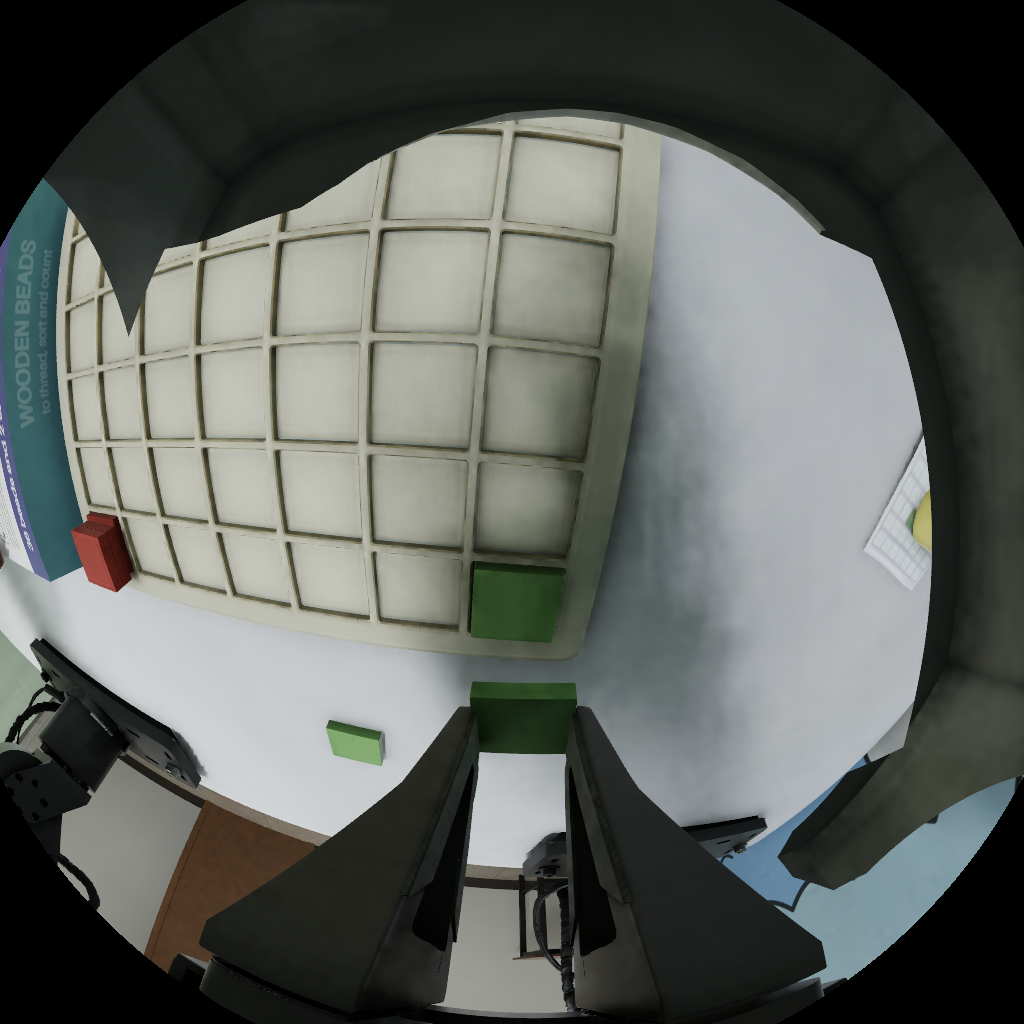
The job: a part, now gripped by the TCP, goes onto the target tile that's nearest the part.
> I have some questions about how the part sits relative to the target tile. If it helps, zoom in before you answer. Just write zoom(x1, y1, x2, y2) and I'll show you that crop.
zoom(360, 470, 640, 750)
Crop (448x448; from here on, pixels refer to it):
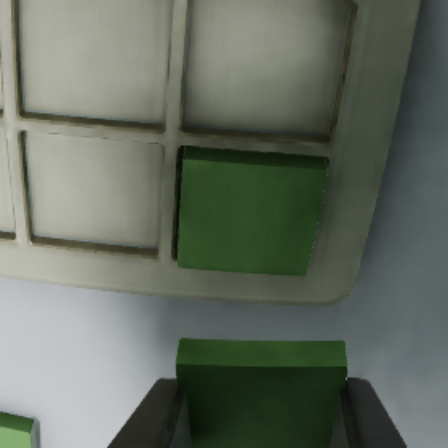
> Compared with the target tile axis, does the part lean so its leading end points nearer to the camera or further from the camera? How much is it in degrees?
0°
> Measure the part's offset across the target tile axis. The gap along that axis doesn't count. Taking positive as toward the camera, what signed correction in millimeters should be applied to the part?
+15 mm
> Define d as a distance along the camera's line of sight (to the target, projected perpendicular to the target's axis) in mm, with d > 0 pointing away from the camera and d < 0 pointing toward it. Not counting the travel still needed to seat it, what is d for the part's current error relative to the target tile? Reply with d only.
15
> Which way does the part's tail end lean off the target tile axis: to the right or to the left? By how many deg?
left, 3°
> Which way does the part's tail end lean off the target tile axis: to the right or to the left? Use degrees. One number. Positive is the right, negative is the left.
-3
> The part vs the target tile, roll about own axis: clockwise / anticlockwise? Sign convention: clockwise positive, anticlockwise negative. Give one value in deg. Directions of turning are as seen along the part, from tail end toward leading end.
-6
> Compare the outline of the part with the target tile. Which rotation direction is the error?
Counterclockwise
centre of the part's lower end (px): x=261, y=389
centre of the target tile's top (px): x=249, y=222
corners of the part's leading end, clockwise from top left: x=178, y=336, x=346, y=339, x=333, y=430, x=190, y=427
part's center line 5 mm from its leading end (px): x=261, y=413
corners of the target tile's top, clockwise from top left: x=182, y=158, x=329, y=169, x=307, y=277, x=176, y=268
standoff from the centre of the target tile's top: 27 mm
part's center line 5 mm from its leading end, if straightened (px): x=262, y=413
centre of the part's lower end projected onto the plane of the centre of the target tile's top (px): x=257, y=281
